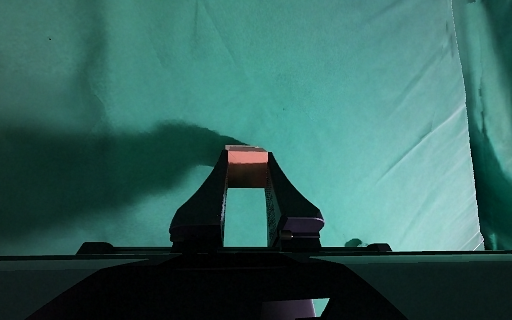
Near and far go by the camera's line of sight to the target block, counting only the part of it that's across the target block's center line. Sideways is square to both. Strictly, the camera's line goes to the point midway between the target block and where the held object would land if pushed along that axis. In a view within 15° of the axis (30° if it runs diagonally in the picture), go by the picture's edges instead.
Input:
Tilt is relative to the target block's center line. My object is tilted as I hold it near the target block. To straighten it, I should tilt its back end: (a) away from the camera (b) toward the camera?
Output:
a
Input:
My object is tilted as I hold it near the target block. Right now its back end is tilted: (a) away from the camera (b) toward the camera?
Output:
b
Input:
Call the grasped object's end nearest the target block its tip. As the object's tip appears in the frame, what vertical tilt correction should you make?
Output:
Tip tilted down
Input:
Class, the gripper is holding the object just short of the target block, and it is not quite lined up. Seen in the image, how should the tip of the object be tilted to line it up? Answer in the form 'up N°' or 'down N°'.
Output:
down 9°
